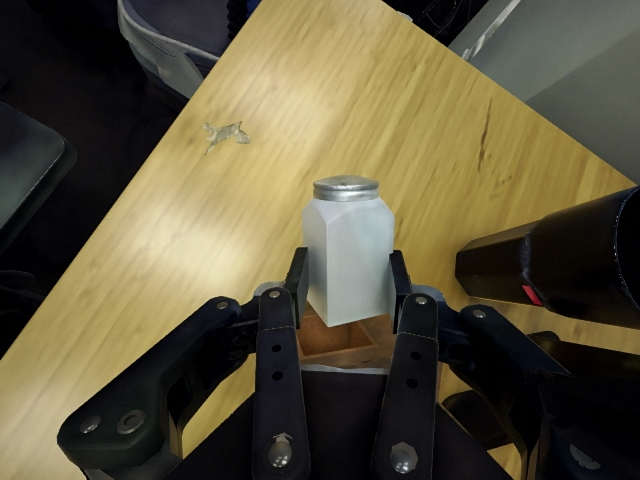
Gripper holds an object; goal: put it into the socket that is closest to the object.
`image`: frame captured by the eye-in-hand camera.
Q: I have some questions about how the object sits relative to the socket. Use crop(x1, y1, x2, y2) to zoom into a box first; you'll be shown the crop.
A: crop(240, 140, 510, 410)
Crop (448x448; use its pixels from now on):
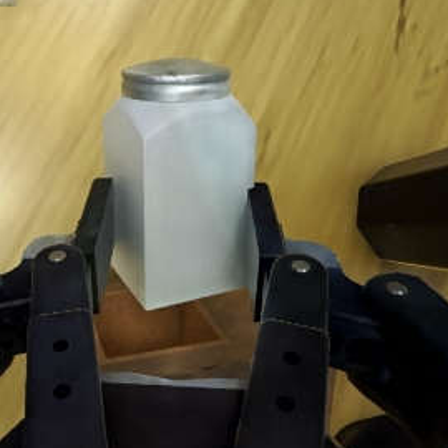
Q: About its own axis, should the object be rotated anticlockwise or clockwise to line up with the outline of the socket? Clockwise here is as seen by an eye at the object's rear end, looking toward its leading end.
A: Clockwise
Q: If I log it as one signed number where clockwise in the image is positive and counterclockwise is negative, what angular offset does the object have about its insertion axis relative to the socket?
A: -6°
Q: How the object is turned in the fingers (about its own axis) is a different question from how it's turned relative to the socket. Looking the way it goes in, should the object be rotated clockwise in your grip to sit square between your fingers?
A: Yes
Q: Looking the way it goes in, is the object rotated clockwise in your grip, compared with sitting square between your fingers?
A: No
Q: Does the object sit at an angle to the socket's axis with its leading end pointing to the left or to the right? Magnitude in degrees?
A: Right, 1°
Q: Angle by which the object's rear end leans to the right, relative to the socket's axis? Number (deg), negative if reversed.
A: -1
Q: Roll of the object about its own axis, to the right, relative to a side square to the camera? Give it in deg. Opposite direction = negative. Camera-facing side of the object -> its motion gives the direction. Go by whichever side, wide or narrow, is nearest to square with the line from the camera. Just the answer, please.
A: 26
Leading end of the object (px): [174, 273]
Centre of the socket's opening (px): [148, 317]
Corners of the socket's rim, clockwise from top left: [84, 298], [180, 285], [221, 339], [106, 358]
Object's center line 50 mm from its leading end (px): [175, 121]
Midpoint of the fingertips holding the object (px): [178, 206]
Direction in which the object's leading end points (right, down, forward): [0.02, 0.96, 0.29]
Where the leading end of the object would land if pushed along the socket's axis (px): [173, 318]
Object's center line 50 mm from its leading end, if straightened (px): [178, 120]
